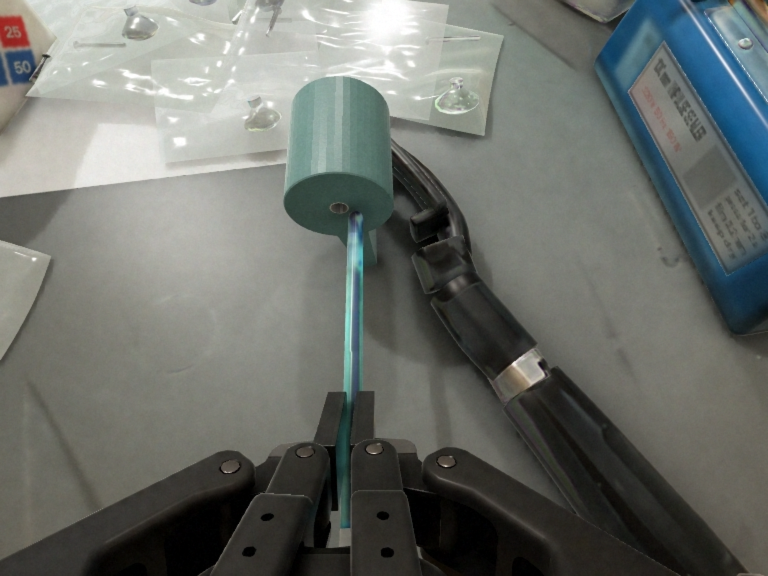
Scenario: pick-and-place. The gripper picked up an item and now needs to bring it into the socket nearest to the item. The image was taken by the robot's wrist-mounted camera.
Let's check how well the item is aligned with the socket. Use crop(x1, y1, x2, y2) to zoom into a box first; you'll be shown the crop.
crop(310, 180, 410, 280)
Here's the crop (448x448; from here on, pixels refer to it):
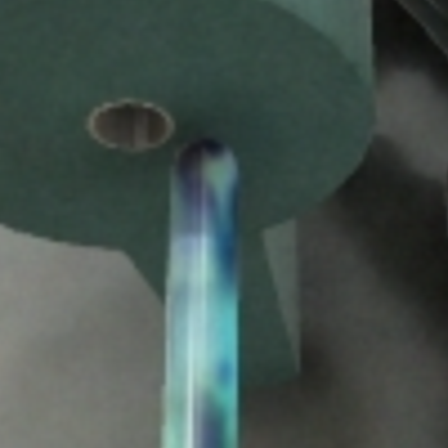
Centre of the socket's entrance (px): (130, 125)
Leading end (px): (204, 155)
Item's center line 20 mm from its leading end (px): (202, 308)
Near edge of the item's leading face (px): (205, 134)
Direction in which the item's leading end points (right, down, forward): [-0.02, -0.86, 0.51]
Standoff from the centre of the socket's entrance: 3.1 mm
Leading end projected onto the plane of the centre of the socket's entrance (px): (204, 131)
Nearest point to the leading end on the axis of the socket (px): (130, 150)
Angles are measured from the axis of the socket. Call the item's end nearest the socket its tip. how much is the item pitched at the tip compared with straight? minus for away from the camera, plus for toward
-6.2°
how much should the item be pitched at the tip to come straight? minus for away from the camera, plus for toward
+6.2°
